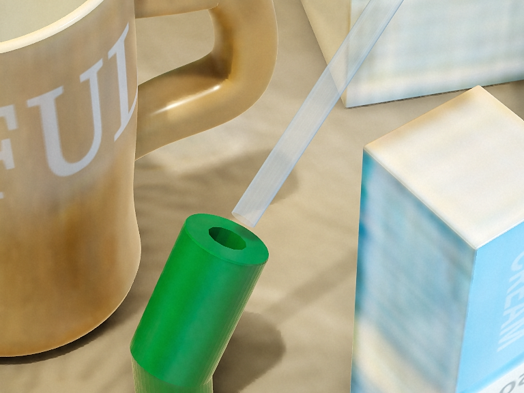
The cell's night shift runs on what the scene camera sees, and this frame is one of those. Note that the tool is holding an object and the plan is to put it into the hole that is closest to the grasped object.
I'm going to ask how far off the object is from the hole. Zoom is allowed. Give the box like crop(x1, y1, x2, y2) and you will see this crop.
crop(160, 150, 310, 300)
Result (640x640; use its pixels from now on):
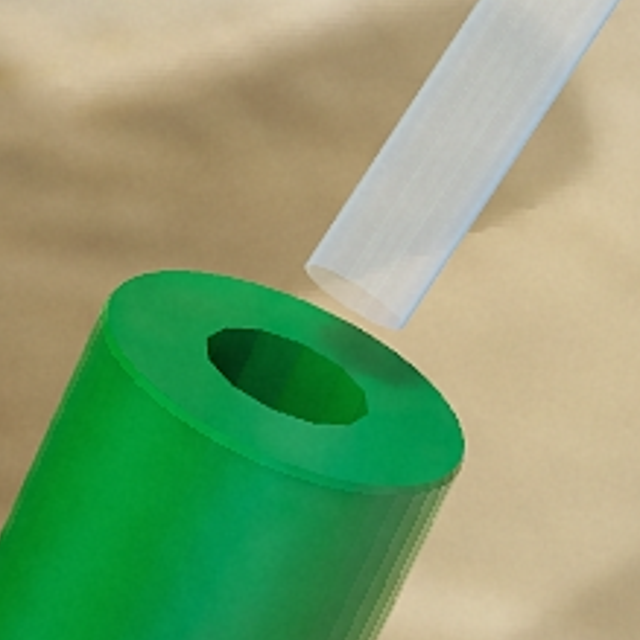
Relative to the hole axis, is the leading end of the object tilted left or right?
Left
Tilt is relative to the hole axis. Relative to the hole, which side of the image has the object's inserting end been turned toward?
Left
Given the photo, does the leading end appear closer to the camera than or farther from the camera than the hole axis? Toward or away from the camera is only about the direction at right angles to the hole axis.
Farther
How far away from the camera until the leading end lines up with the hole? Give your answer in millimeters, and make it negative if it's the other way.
-5.8
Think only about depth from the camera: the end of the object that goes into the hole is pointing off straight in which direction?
Toward the camera
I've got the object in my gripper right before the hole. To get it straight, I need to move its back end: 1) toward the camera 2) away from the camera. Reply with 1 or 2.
1
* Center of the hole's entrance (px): (287, 376)
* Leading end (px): (353, 297)
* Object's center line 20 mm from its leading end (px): (513, 54)
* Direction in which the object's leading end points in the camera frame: [-0.54, 0.82, 0.19]
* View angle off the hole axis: 66.0°
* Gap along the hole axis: 4.8 mm
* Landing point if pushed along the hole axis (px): (326, 355)
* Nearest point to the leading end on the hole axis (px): (314, 316)
